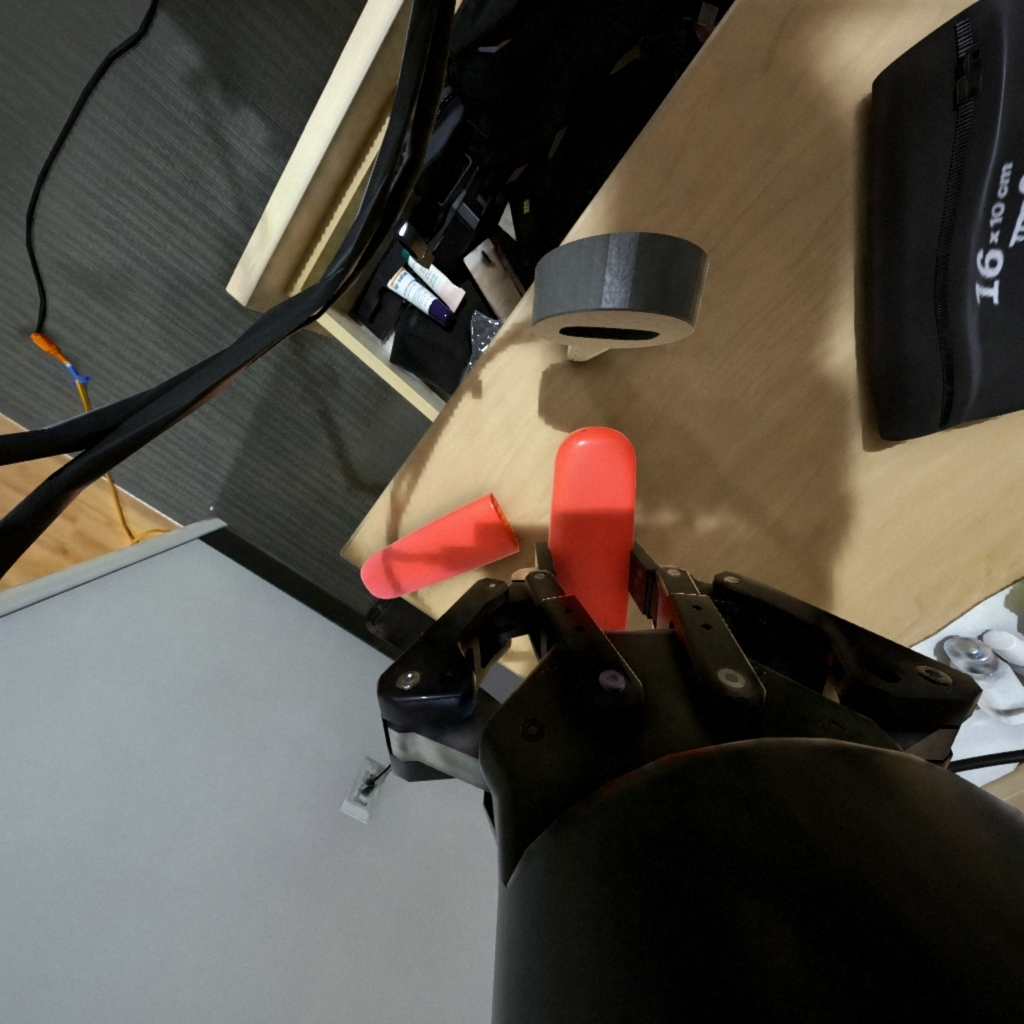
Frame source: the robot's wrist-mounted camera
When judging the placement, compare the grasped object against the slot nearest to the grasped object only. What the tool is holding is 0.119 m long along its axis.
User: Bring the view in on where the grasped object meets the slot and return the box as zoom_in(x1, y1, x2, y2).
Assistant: zoom_in(430, 230, 800, 600)
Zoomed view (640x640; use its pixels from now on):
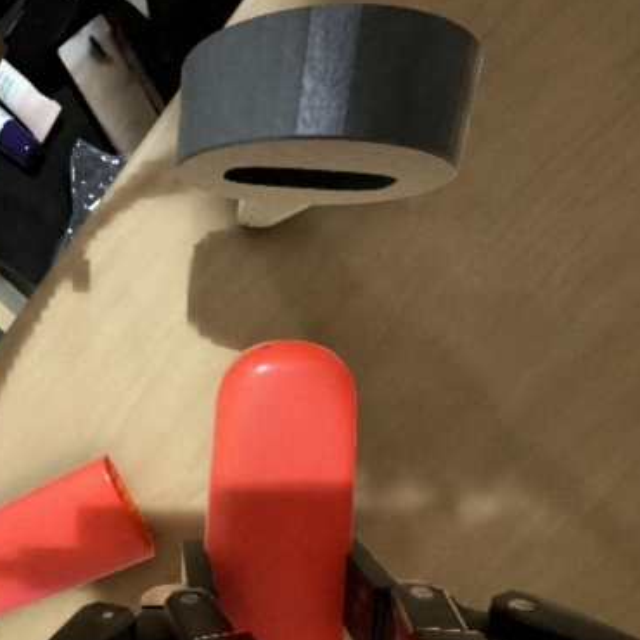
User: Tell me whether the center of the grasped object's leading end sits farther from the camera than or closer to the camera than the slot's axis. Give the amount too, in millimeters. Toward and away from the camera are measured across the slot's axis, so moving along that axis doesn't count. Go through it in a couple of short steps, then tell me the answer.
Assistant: Leading end at (287, 340), slot at (307, 179)
Gap along the axis ≈ 34.0 mm
Pushed straight in, it lands at (308, 191)
Its miss has a component of 12.5 px farther from the camera
Scale that way ≈ 1.01 px/mm
Offset = 12.5 / 1.01 = 12.4 mm
=> farther, 12.4 mm
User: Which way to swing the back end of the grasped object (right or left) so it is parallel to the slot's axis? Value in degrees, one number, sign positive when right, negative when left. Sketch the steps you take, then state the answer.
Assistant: Leading end at (287, 340)
50 mm back along its center line: (276, 523)
If it were straight, that would be at (261, 521)
The difference has a component of 14.8 px right
At about 3.63 px/mm, that's 14.8 / 3.63 = 4.1 mm
Its back end leans asin(4.1 / 50) = 5° that way, so its leading end points left
=> -5
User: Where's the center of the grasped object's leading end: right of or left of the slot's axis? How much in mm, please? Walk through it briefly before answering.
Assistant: Leading end at (287, 340), slot at (307, 179)
Gap along the axis ≈ 34.0 mm
Pushed straight in, it lands at (308, 191)
Its miss has a component of 2.2 px right
Scale that way ≈ 4.57 px/mm
Offset = 2.2 / 4.57 = 0.5 mm
=> right, 0.5 mm
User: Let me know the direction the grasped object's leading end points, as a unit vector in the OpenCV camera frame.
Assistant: [-0.01, -0.96, -0.29]
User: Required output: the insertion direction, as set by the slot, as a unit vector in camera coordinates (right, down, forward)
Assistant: [0.06, -0.95, -0.31]
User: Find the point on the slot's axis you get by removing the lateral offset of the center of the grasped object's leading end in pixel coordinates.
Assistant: (284, 342)
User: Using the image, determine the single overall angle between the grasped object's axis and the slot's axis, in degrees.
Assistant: 5°
